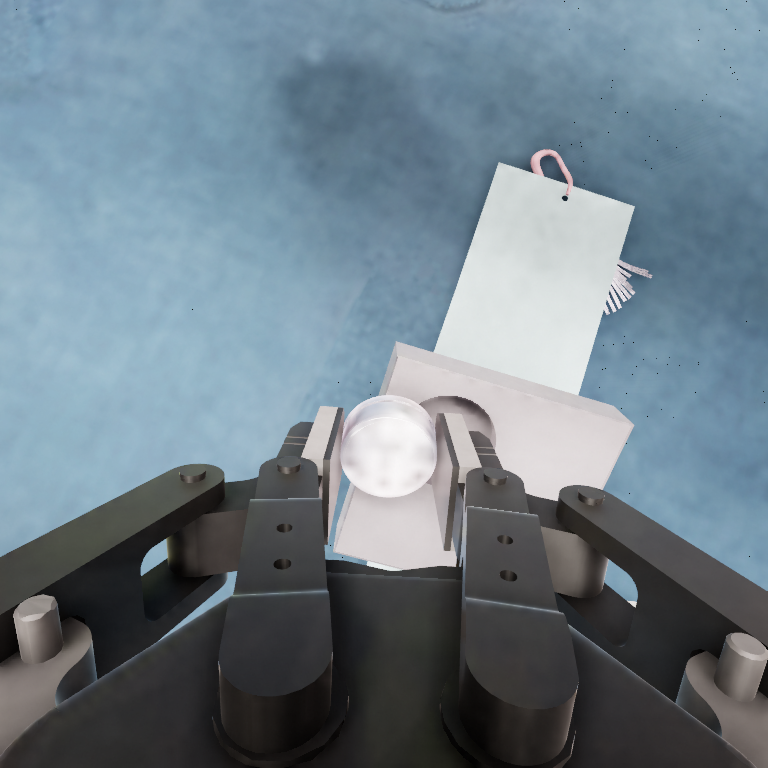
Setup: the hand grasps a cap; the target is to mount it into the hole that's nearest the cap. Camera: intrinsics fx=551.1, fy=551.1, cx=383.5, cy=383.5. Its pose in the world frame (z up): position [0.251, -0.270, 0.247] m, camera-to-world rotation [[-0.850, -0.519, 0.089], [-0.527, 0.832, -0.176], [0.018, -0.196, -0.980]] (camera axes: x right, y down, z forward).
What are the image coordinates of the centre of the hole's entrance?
(446, 442)
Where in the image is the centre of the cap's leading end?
(388, 437)
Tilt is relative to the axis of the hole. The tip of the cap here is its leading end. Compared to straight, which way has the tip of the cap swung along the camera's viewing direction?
Toward the camera
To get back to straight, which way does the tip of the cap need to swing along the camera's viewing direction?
Away from the camera
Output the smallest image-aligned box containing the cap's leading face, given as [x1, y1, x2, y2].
[341, 394, 435, 476]
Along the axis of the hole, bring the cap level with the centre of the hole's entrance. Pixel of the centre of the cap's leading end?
(388, 431)
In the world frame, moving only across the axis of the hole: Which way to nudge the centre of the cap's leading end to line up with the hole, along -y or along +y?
-y
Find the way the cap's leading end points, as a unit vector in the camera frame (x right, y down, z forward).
[0.02, -0.42, 0.91]
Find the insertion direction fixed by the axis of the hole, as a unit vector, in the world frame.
[0.25, -0.44, -0.86]
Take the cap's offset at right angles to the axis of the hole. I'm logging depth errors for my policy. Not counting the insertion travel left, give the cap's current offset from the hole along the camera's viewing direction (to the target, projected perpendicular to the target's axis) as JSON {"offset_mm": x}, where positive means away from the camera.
{"offset_mm": -6}
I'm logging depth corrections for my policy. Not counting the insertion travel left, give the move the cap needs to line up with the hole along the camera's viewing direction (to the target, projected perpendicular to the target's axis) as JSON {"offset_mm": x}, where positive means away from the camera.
{"offset_mm": 6}
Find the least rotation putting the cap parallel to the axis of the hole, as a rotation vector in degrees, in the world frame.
[5, 2, 0]
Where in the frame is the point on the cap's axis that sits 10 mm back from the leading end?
(388, 455)
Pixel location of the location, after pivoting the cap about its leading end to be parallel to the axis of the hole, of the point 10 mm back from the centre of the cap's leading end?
(389, 452)
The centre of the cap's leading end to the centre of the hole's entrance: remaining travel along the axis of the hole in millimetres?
4 mm
